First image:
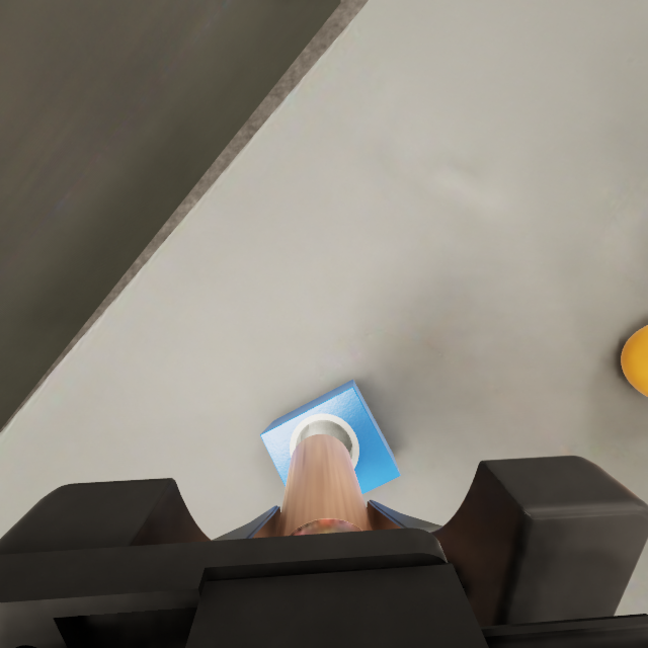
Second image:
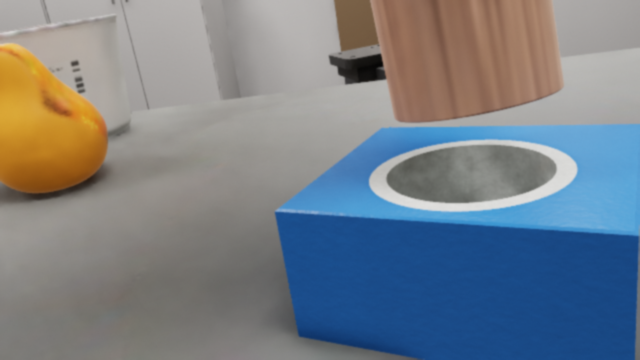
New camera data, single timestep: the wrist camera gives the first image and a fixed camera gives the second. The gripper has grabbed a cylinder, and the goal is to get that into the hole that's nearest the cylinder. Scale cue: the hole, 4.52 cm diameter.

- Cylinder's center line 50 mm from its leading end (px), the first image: [323, 506]
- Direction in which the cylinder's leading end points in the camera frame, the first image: [-0.04, 0.05, 1.00]
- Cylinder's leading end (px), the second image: [476, 102]
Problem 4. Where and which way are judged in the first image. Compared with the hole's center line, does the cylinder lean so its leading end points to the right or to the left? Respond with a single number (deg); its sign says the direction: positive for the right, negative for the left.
-8
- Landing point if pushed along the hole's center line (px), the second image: [480, 166]
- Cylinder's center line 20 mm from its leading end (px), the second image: [462, 26]
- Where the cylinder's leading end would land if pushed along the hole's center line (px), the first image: [323, 454]
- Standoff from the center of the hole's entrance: 18.3 mm
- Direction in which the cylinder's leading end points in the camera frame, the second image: [0.23, 0.95, 0.22]
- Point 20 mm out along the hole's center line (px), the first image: [321, 460]
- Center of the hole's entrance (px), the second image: [468, 170]
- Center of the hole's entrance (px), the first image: [323, 449]
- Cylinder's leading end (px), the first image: [320, 464]
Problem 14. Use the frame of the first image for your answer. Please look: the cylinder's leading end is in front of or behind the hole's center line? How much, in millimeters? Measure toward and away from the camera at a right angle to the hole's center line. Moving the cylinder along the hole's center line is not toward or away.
Behind, 4.1 mm
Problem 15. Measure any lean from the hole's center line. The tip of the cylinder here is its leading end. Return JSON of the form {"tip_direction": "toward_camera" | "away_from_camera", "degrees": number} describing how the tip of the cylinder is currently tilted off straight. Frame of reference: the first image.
{"tip_direction": "away_from_camera", "degrees": 2}
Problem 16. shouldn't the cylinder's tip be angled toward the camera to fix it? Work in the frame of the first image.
yes
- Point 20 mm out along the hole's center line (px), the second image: [463, 99]
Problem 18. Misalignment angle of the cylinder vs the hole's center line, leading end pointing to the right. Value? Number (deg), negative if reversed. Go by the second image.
6
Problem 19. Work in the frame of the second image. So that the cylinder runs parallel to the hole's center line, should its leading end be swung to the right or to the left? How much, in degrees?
Left, 6°
